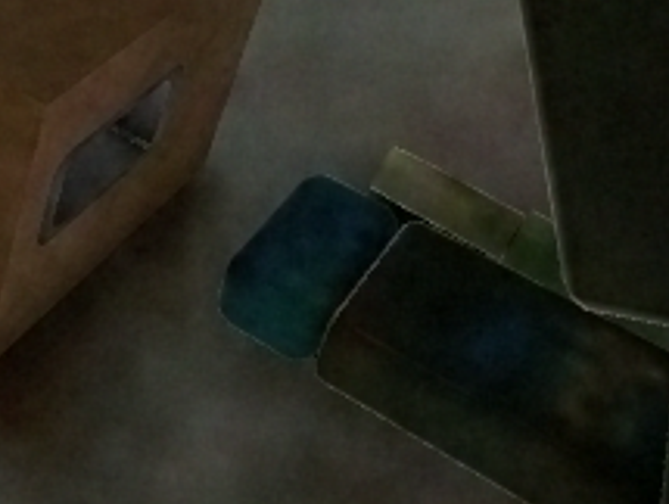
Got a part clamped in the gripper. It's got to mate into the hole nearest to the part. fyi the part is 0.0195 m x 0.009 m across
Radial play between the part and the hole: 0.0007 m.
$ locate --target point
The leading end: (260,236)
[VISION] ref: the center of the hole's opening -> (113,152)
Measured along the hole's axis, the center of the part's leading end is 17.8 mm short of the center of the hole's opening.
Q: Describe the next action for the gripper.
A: Twist the part 4° clockwise, as seen from its back end. Then push it straight in.
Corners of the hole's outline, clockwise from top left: (69,158), (174,74), (151,146), (49,234)
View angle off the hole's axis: 73°
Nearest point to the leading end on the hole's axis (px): (259,237)
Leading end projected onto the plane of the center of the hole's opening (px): (114,151)
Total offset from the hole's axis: 0.3 mm
